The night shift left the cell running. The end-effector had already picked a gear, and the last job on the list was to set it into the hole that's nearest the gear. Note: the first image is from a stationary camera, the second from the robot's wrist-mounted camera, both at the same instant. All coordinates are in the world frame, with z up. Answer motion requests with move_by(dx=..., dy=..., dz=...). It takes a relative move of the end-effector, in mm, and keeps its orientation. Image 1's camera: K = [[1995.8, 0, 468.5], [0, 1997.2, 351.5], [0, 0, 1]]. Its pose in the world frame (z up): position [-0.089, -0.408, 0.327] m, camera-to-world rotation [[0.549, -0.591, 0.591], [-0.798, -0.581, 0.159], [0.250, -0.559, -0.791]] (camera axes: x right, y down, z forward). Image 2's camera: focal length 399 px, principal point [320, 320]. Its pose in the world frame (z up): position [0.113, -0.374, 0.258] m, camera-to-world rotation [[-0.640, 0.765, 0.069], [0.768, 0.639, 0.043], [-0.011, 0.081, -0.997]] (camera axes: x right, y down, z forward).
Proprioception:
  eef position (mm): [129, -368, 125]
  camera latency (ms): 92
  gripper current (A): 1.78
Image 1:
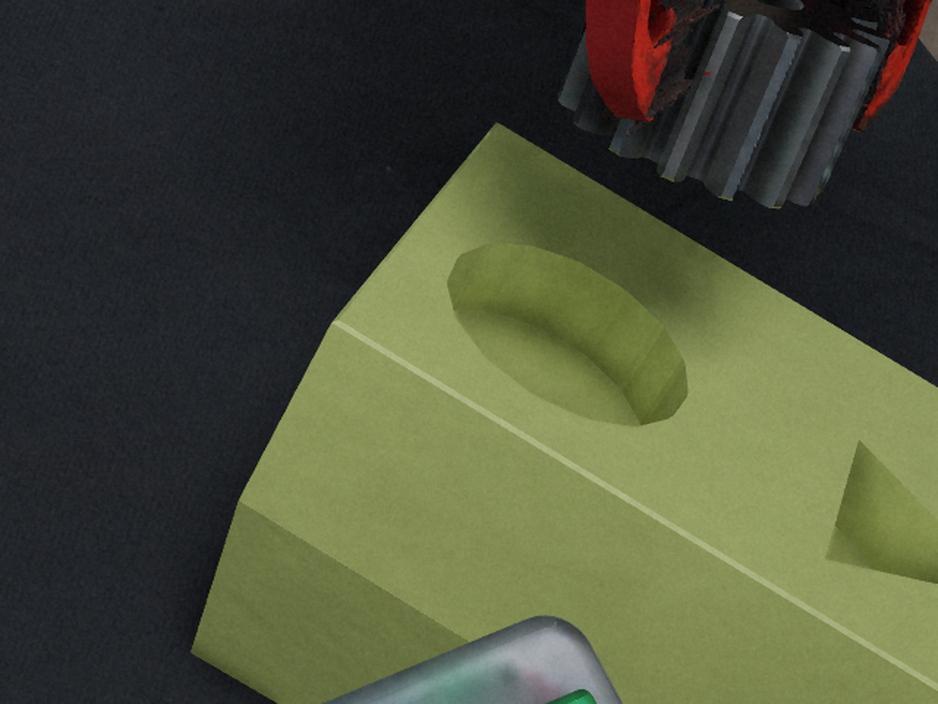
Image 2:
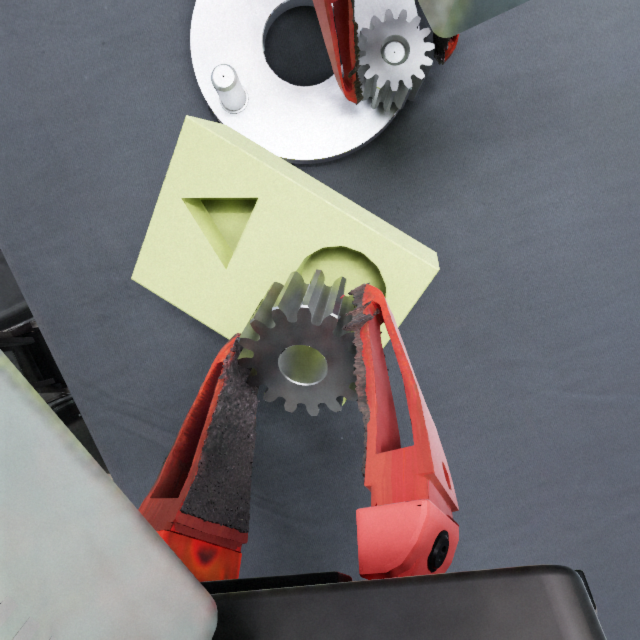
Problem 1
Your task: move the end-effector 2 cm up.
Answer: move_by(dx=0, dy=0, dz=20)

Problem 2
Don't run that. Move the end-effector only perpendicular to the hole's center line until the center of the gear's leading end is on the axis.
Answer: move_by(dx=0, dy=1, dz=0)
